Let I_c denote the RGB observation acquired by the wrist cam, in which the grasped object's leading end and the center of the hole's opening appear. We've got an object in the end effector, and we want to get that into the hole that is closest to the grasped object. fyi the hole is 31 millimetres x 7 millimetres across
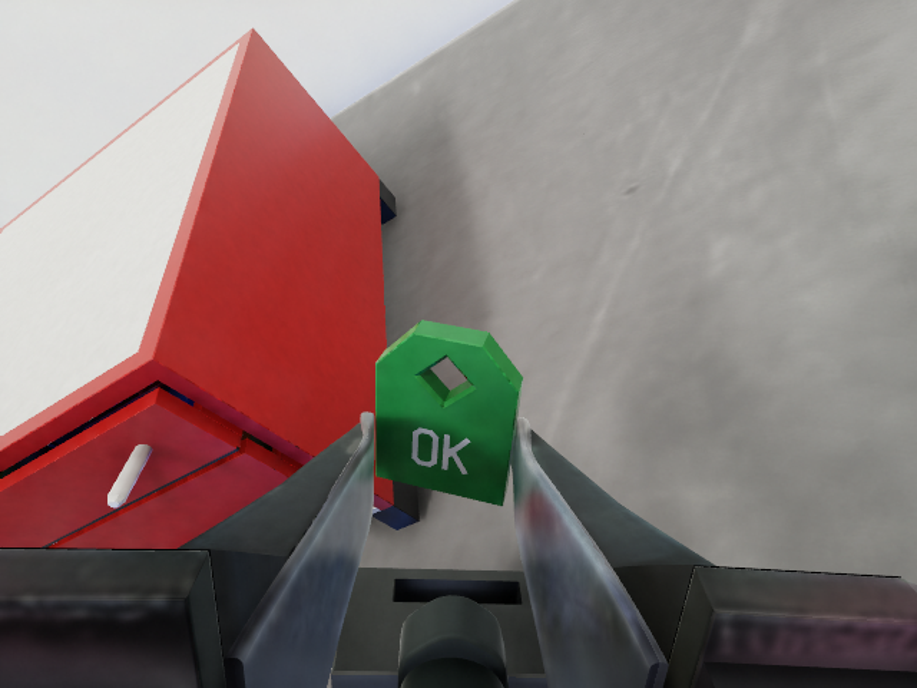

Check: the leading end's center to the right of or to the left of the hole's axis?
Left
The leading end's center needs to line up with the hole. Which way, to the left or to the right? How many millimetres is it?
Right, 6 mm
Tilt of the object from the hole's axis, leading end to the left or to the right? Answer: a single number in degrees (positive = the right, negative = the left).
-1
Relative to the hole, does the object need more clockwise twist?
No.
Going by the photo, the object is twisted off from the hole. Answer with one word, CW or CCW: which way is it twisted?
CW
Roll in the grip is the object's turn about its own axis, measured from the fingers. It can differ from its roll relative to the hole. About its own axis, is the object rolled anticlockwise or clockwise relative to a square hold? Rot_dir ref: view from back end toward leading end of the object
Clockwise
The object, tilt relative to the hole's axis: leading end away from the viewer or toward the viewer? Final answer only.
Away
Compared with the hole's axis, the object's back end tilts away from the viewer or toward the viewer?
Toward
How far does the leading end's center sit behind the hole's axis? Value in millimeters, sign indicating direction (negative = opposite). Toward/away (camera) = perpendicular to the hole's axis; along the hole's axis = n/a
5
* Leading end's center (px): x=441, y=483
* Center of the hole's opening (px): x=457, y=591
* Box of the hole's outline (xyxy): [392, 578, 522, 604]
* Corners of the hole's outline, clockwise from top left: x=394, y=578, x=519, y=581, x=522, y=604, x=392, y=601
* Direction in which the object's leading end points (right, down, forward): [-0.06, 0.86, 0.51]
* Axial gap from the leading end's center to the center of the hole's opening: 28 mm
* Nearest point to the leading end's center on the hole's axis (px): x=464, y=500
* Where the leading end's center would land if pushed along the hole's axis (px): x=436, y=572
